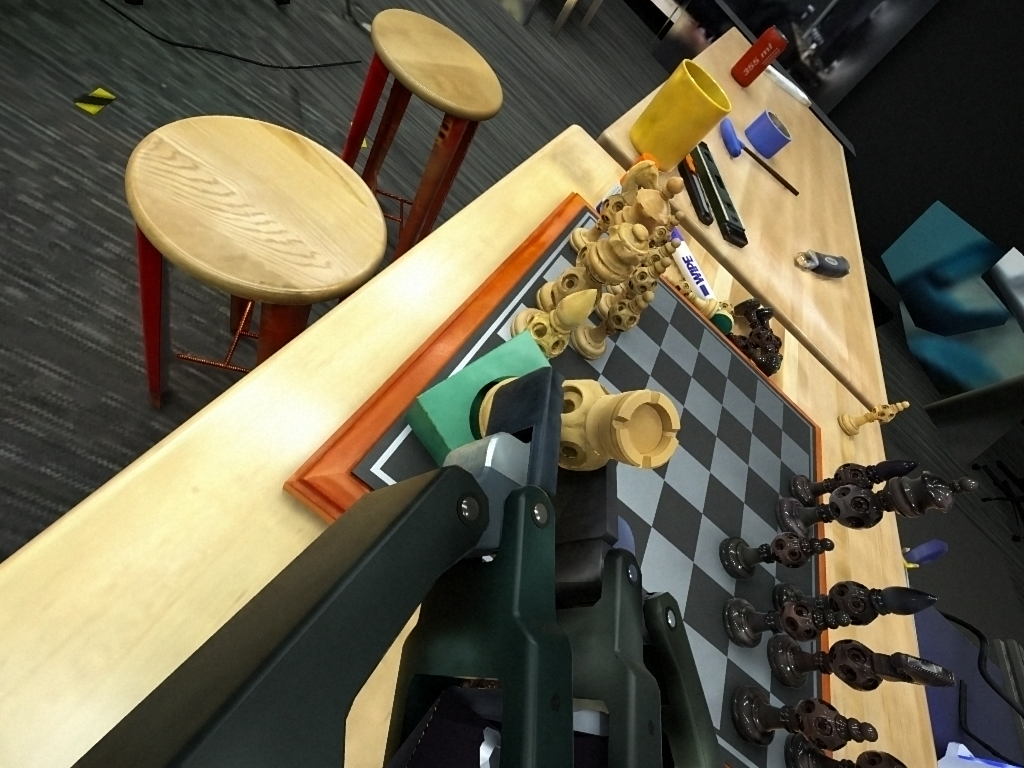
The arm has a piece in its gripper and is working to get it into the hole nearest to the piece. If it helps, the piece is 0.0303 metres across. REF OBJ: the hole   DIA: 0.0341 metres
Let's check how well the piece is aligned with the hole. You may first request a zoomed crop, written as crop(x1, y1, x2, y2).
crop(420, 300, 690, 570)
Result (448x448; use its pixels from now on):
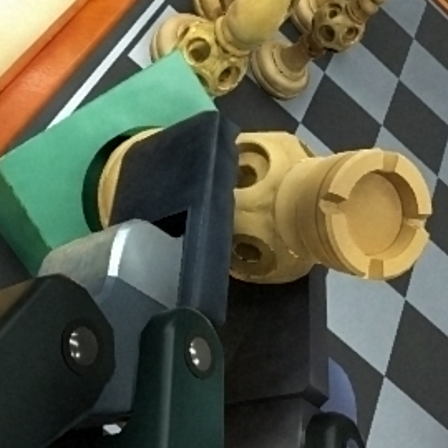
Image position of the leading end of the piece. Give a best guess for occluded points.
(159, 196)
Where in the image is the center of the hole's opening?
(151, 196)
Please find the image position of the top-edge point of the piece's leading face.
(159, 129)
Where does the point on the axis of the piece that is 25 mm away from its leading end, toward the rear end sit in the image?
(209, 199)
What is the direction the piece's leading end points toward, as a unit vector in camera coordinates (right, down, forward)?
[-0.38, 0.05, 0.92]
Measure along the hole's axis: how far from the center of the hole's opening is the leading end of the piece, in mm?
Hard to tell from nearly end-on: about 8 to 26 mm. A side view would help.
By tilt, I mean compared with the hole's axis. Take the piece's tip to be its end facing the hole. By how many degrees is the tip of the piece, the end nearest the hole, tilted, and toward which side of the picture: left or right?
12° to the left
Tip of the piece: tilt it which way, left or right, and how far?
12° to the right
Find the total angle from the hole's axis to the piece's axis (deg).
12°
